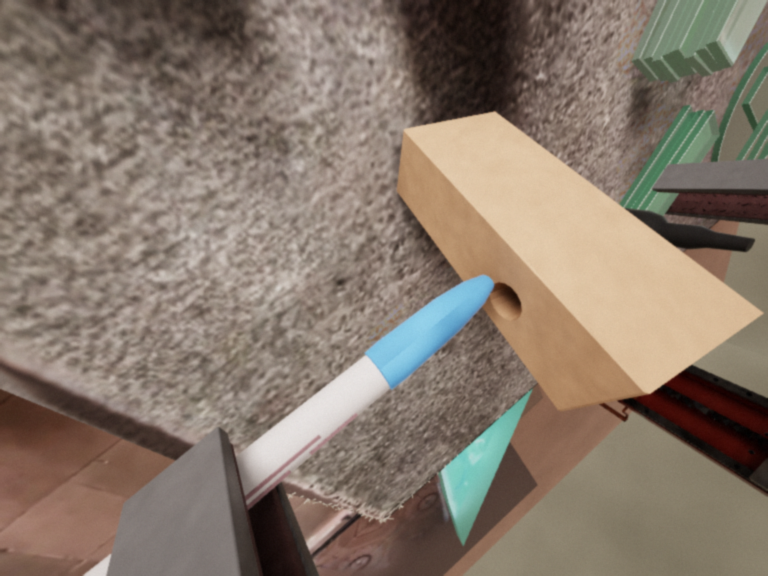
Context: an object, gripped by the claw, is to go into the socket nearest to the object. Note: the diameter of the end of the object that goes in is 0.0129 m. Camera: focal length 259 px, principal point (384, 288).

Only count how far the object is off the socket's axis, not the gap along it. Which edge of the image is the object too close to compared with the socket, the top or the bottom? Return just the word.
top

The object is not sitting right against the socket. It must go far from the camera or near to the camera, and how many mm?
Far from the camera, by 3.8 mm.

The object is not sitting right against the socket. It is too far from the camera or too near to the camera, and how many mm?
Too near to the camera, by 3.8 mm.

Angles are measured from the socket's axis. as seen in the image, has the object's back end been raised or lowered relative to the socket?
it's been lowered.

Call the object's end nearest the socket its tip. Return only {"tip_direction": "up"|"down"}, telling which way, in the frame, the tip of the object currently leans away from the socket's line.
{"tip_direction": "up"}

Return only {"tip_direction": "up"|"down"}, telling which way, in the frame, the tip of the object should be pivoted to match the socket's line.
{"tip_direction": "down"}
